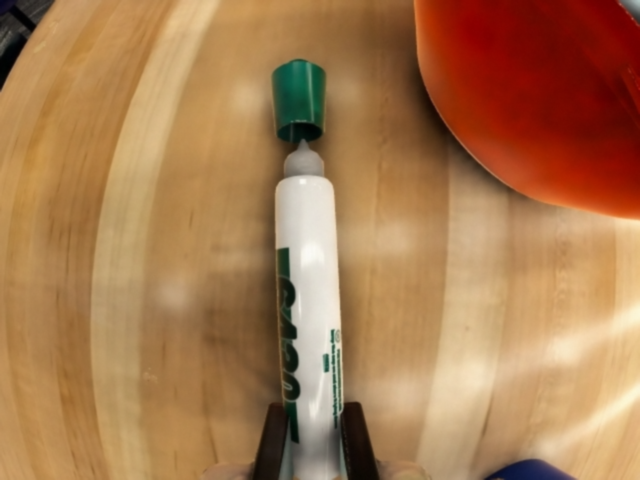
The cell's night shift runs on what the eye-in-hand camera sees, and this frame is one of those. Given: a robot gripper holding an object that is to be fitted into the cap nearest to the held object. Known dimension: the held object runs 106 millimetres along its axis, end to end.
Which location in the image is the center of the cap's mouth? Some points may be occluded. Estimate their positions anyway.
(299, 133)

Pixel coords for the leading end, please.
(303, 139)

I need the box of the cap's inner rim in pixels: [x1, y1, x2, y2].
[277, 122, 322, 142]

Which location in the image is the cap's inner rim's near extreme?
(299, 122)

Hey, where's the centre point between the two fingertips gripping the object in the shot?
(315, 424)

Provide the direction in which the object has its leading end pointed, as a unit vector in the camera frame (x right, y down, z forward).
[-0.04, -0.99, 0.13]

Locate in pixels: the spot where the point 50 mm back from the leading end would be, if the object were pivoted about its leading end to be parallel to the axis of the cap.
(309, 303)

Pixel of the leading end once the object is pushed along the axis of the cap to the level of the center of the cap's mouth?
(303, 136)

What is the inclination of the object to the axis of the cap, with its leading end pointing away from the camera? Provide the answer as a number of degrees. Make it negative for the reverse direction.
1

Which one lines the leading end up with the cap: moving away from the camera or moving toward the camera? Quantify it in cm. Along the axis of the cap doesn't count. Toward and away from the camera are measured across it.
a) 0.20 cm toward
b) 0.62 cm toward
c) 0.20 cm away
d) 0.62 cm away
a
